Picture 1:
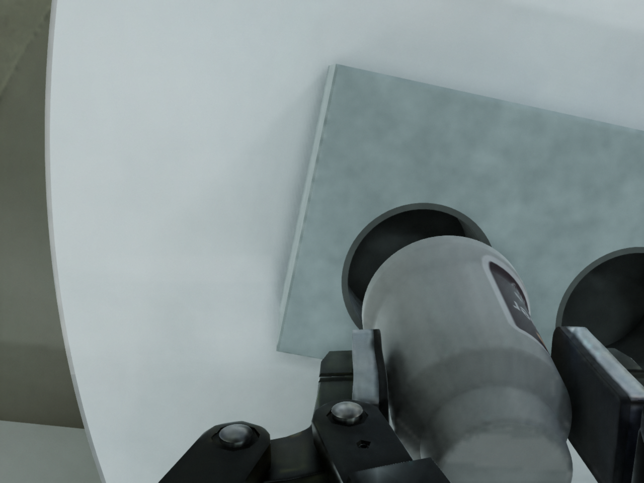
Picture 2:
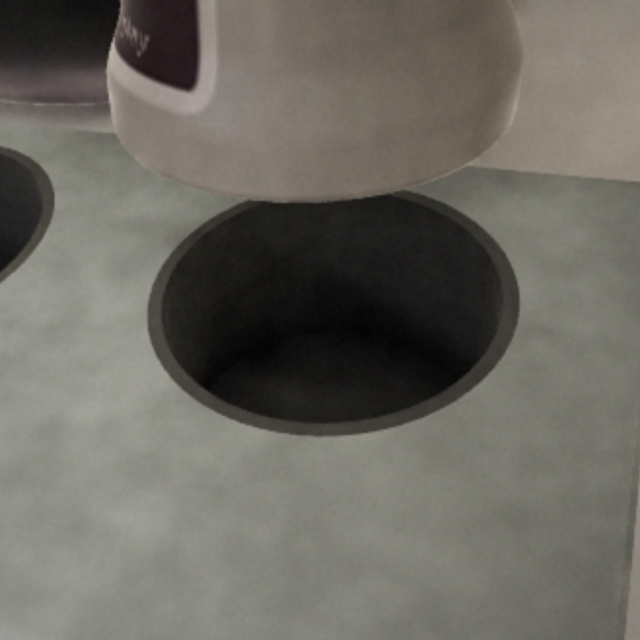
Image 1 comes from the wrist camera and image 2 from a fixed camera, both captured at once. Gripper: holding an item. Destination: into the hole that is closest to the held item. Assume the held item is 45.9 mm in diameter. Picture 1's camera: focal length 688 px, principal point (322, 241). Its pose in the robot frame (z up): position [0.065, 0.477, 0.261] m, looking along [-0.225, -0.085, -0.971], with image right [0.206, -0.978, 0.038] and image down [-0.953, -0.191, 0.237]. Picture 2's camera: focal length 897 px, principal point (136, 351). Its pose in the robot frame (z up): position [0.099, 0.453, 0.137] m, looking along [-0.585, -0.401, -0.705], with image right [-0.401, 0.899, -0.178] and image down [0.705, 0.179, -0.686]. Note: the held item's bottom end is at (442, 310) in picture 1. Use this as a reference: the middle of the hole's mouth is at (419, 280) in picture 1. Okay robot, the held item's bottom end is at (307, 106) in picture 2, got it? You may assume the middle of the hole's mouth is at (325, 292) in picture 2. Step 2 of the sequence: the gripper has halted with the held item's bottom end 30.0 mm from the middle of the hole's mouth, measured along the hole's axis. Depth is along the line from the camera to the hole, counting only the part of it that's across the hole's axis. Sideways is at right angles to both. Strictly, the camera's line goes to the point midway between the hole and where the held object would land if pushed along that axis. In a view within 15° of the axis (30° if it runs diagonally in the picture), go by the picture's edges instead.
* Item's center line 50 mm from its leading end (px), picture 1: (476, 415)
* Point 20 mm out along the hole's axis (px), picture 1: (431, 299)
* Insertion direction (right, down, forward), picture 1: [-0.04, -0.24, 0.97]
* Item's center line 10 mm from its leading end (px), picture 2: (308, 21)
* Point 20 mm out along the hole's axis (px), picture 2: (320, 175)
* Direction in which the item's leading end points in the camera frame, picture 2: [0.10, 0.77, 0.63]
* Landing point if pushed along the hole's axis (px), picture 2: (316, 294)
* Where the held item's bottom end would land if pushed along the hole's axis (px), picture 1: (423, 279)
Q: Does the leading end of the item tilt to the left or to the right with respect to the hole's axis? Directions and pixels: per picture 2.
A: Left
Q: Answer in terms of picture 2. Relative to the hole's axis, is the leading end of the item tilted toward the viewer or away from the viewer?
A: Toward
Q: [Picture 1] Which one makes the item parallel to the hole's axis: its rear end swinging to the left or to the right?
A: Right
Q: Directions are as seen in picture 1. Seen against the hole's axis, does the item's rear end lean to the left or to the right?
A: Left
